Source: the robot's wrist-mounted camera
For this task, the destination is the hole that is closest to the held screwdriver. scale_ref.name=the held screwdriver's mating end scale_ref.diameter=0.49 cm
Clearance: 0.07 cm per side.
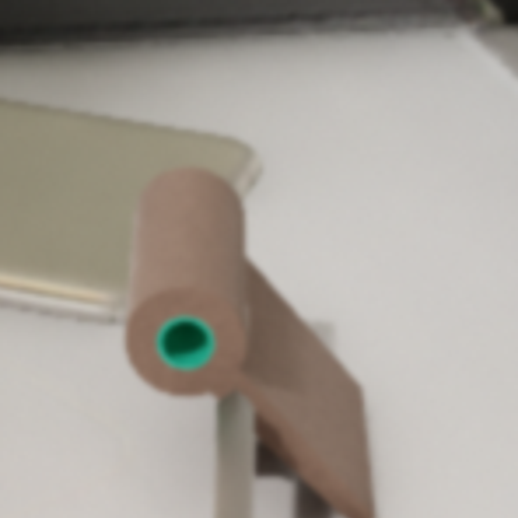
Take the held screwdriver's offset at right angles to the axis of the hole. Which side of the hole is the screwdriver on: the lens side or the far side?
the far side
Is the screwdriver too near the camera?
No
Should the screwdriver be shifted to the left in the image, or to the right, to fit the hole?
It should be shifted to the left.
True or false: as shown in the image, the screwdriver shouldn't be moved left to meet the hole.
False
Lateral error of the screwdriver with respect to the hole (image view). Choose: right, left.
Right
